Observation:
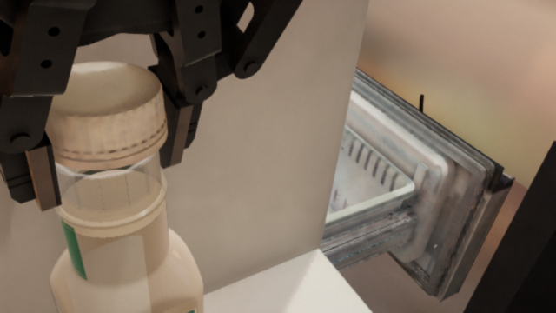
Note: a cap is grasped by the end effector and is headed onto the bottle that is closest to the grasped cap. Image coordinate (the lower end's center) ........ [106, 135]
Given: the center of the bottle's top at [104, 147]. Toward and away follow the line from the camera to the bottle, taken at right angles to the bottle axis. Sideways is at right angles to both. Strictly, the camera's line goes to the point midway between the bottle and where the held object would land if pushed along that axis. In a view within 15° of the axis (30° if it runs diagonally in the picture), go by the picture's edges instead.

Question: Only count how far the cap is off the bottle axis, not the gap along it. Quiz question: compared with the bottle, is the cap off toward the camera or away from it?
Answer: Toward it
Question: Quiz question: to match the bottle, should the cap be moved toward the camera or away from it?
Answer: Away from it
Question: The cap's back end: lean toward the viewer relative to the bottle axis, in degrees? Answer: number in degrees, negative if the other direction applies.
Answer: -1
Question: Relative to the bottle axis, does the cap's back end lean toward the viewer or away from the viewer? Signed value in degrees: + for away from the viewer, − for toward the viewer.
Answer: 1
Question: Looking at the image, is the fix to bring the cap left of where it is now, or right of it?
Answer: The fix is to bring it left.
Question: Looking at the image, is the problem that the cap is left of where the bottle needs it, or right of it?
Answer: It's right of it.
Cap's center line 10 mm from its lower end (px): [102, 109]
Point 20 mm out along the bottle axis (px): [95, 99]
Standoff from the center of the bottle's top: 8.2 mm
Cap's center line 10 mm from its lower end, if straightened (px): [102, 110]
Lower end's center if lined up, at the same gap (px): [100, 128]
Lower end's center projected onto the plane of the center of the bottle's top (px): [109, 154]
